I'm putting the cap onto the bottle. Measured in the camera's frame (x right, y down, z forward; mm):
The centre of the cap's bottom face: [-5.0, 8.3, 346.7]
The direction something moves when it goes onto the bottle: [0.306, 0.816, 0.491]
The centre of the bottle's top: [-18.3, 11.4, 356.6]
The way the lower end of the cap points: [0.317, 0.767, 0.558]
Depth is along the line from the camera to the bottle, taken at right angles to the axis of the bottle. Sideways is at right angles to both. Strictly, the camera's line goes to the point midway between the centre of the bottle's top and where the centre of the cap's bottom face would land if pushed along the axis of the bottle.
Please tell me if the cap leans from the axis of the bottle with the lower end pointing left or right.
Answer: Right

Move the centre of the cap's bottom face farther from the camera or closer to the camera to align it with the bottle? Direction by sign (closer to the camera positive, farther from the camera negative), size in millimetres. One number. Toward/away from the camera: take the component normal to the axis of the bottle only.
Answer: -10

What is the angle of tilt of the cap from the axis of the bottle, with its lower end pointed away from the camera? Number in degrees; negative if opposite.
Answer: 4.5

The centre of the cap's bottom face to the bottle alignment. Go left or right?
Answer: Left
